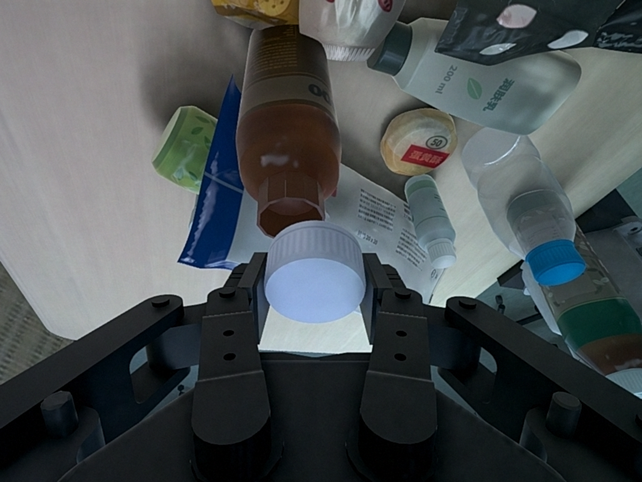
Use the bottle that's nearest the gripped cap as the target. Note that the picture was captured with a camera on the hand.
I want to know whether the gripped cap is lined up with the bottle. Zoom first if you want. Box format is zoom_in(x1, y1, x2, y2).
zoom_in(190, 100, 410, 320)
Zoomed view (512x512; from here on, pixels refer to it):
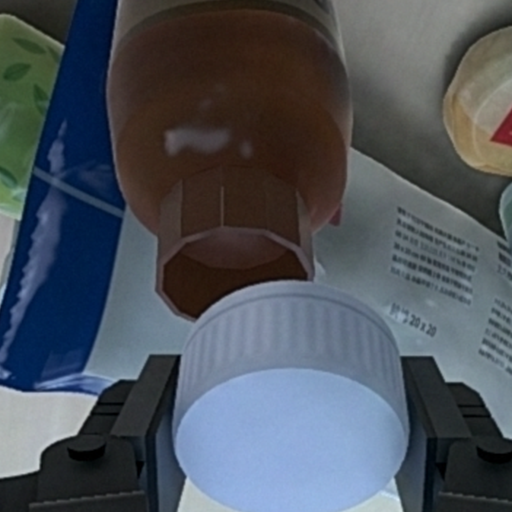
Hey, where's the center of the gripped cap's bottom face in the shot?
[291, 361]
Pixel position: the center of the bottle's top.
[235, 282]
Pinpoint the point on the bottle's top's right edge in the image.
[314, 279]
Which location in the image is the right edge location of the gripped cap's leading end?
[398, 361]
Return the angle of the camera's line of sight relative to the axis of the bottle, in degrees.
49 degrees
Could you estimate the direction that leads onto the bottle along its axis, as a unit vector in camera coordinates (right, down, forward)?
[-0.06, -0.79, 0.61]
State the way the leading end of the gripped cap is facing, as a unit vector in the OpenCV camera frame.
[-0.01, -0.66, 0.75]
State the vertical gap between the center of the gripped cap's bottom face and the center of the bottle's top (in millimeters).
26.9 mm
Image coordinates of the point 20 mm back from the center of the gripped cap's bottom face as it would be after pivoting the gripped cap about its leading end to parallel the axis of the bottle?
[297, 460]
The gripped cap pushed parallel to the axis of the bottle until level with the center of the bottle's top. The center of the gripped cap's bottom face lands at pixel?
[283, 251]
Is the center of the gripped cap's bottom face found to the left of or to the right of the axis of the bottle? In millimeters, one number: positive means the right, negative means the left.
+10.1
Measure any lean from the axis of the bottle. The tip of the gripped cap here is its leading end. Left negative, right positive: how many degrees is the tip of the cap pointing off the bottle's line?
3°
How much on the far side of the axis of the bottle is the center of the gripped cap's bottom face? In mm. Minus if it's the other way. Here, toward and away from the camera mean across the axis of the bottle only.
-9.0
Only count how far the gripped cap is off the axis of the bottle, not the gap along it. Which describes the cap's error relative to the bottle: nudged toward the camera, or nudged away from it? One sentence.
It's nudged toward the camera.
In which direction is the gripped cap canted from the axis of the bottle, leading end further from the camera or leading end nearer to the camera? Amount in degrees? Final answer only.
Further, 11 degrees
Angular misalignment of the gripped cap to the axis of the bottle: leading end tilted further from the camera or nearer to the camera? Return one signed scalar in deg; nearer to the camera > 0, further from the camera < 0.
-11
